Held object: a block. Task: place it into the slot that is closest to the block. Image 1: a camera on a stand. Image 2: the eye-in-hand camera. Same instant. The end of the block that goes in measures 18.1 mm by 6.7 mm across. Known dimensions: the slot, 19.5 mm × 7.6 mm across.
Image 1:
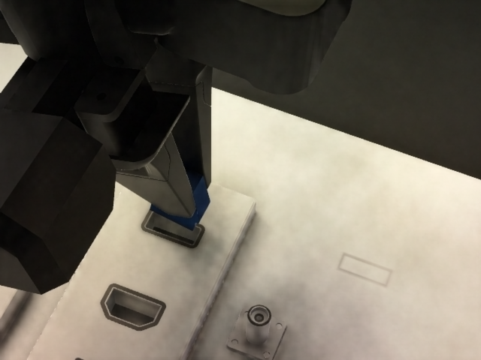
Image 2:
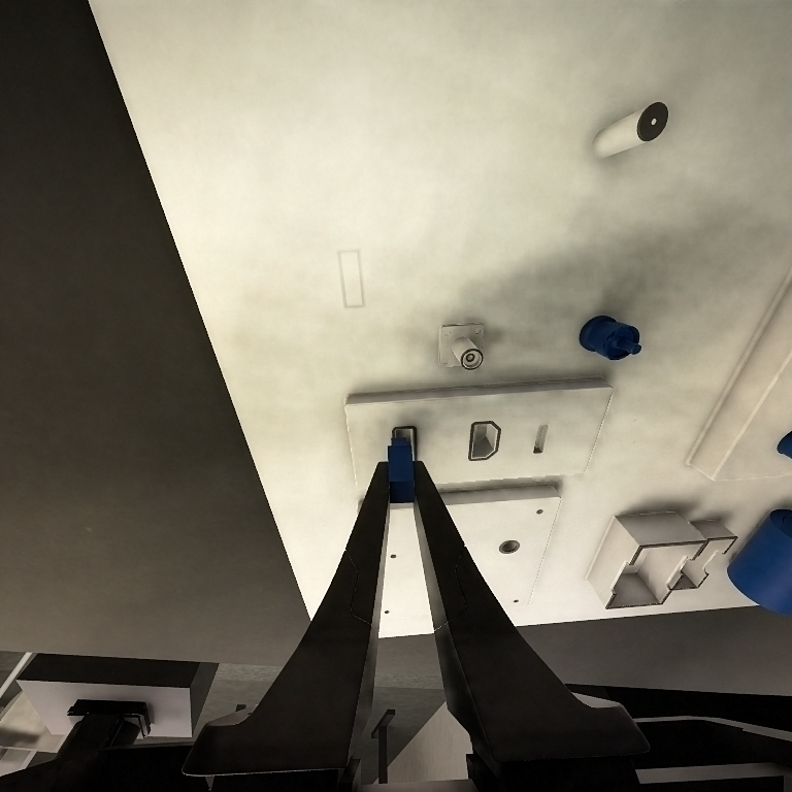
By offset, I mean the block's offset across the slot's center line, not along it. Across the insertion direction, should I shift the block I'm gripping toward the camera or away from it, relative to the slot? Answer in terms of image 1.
I should shift it toward the camera.

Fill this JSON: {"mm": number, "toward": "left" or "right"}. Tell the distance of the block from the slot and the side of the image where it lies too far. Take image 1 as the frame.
{"mm": 0.7, "toward": "right"}

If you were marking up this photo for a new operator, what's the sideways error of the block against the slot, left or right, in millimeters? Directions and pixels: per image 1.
Right, 0.7 mm

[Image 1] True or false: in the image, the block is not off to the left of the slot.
True

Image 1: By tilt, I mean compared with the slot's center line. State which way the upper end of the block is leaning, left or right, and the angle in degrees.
Right, 9 degrees

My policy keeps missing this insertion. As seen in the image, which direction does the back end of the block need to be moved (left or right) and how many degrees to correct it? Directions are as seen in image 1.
Left, 9 degrees

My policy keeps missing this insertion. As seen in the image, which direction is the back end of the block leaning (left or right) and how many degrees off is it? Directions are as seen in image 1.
Right, 9 degrees
